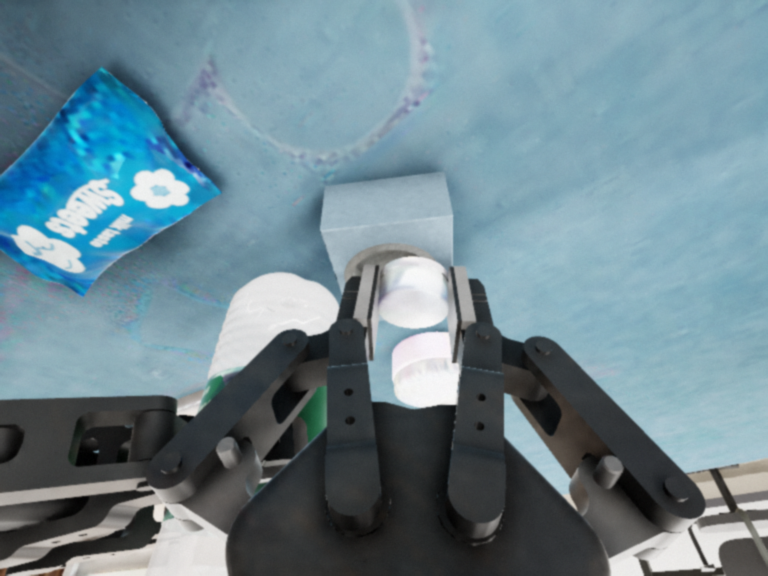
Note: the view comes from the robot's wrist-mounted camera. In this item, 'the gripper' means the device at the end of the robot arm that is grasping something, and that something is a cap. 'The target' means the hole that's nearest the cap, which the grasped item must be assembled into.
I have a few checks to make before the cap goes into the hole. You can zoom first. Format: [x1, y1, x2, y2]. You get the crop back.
[320, 190, 510, 380]
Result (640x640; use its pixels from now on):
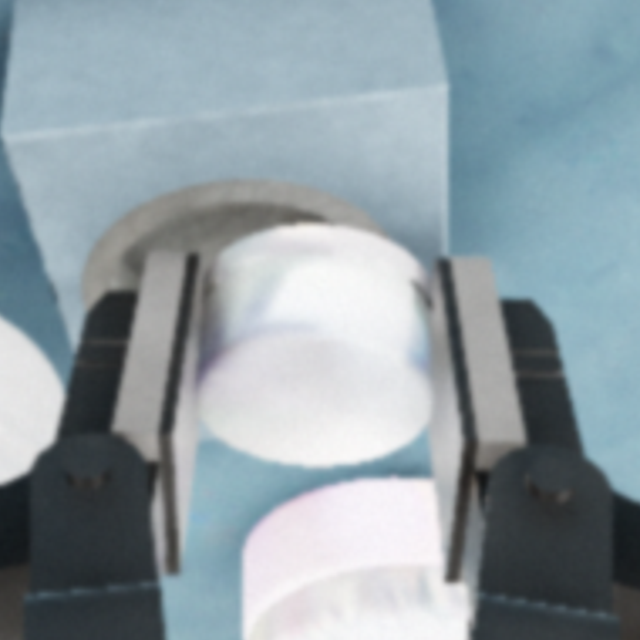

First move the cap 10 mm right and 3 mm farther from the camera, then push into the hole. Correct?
Not yet. That move goes the wrong way. Tilt the cap's back end 6° right and 2° closer to the camera, pivoting on its leading end. Shift the cap 10 mm left and 3 mm farther from the camera. Then slide it straight in.
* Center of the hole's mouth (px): (242, 291)
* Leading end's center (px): (316, 290)
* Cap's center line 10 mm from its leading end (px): (314, 351)
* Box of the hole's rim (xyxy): [112, 202, 372, 369]
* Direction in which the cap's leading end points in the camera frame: [0.07, -0.80, 0.60]
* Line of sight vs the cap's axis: 51°
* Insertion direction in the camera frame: [-0.02, -0.77, 0.63]
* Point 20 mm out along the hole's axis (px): (248, 410)
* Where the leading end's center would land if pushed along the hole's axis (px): (314, 271)
